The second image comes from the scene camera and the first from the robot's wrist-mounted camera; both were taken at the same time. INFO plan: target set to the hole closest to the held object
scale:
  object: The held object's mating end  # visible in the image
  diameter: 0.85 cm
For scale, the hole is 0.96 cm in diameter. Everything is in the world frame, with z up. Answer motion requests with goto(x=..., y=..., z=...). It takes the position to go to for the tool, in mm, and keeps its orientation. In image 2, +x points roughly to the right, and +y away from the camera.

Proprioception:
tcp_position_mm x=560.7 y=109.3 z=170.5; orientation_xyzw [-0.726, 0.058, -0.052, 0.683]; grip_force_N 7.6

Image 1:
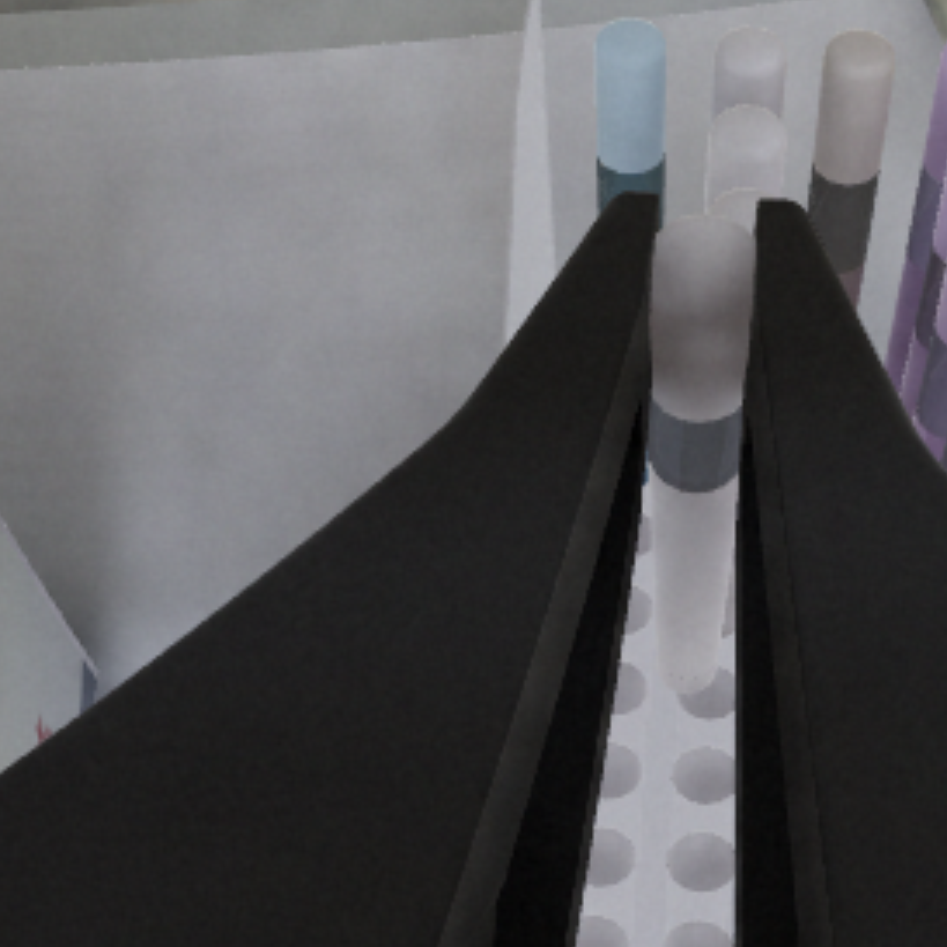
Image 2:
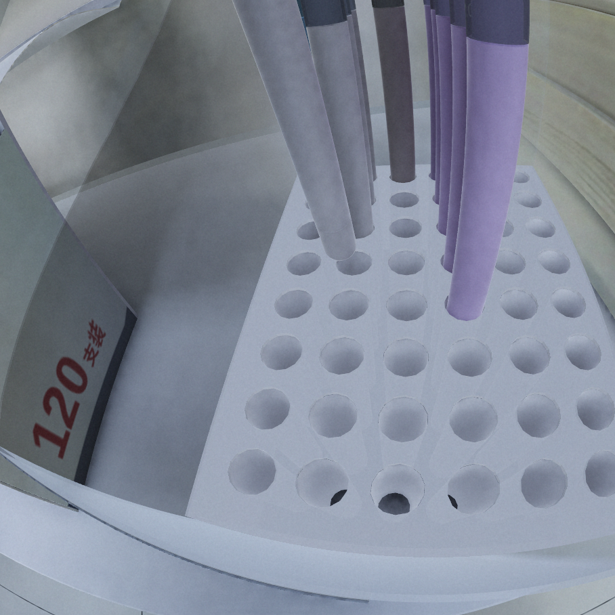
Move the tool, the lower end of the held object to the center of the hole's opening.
goto(x=563.7, y=106.1, z=168.5)

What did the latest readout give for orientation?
[-0.726, 0.058, -0.052, 0.683]
